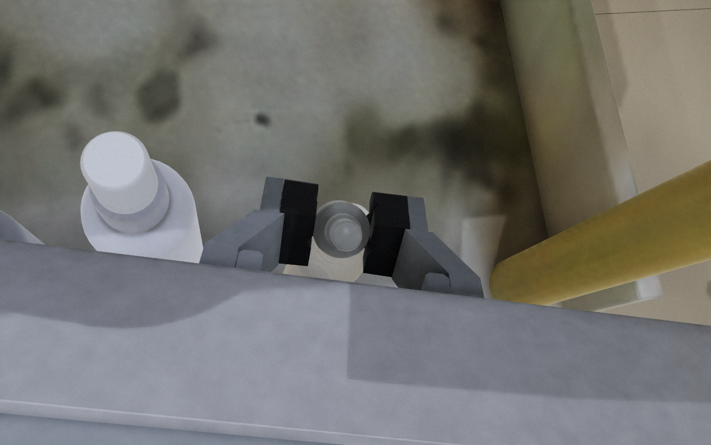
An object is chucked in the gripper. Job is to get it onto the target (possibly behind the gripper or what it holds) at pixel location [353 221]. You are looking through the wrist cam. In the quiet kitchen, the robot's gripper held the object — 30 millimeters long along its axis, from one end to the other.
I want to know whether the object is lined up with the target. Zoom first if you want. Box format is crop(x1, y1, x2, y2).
crop(270, 130, 410, 270)
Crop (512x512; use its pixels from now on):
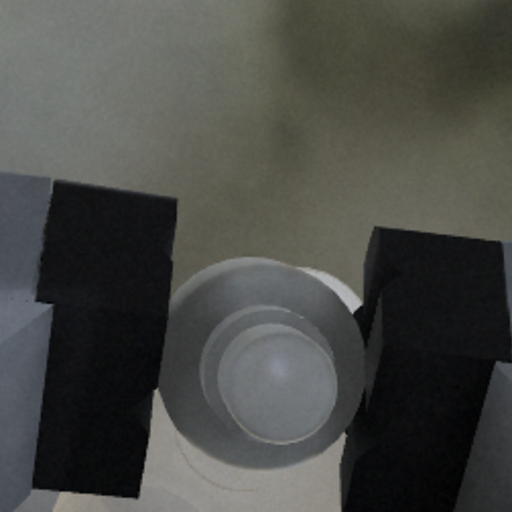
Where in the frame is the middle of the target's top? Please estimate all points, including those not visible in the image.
[304, 334]
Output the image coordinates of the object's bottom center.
[250, 355]
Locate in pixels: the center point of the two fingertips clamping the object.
[262, 267]
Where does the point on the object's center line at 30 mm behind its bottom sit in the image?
[282, 388]
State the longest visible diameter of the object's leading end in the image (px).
197 px
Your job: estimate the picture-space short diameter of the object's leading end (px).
194 px
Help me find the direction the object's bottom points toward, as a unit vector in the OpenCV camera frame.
[-0.10, -0.07, 0.99]
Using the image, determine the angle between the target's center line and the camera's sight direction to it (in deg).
18°
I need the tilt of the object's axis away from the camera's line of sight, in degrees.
6°
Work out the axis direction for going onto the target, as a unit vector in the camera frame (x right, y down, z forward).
[-0.18, 0.26, 0.95]
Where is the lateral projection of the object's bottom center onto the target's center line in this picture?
[310, 325]
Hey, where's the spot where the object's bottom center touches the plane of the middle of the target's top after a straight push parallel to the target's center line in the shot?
[245, 364]
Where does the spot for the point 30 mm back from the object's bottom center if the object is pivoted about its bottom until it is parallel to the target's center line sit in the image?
[319, 245]
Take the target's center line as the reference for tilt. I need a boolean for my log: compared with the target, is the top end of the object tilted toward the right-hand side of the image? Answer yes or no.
no
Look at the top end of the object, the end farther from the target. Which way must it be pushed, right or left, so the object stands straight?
Right
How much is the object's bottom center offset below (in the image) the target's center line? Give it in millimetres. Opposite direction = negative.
2.7
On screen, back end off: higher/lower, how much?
Lower, 19°
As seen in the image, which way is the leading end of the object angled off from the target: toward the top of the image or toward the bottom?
top
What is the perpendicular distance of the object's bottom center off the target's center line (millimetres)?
5.6 mm
